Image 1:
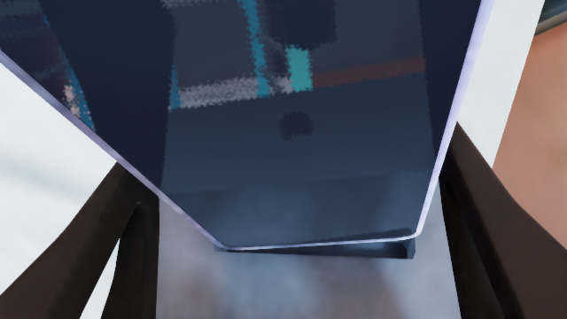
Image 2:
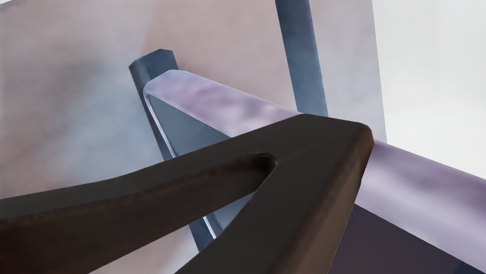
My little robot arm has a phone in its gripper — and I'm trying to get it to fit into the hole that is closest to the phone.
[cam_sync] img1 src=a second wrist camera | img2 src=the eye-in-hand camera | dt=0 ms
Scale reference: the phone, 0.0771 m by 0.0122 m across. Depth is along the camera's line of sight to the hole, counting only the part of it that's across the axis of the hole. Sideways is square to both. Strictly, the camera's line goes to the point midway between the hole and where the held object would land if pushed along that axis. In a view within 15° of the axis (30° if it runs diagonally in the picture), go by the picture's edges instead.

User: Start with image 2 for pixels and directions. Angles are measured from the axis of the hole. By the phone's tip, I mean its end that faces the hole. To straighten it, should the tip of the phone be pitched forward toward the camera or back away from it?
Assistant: The tip should be pitched forward toward the camera.
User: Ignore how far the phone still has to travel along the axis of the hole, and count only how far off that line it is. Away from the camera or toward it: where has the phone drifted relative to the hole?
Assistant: Away from it
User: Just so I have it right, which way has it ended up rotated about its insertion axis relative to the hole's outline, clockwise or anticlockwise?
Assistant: Anticlockwise
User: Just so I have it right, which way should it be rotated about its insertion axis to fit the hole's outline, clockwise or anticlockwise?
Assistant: Clockwise
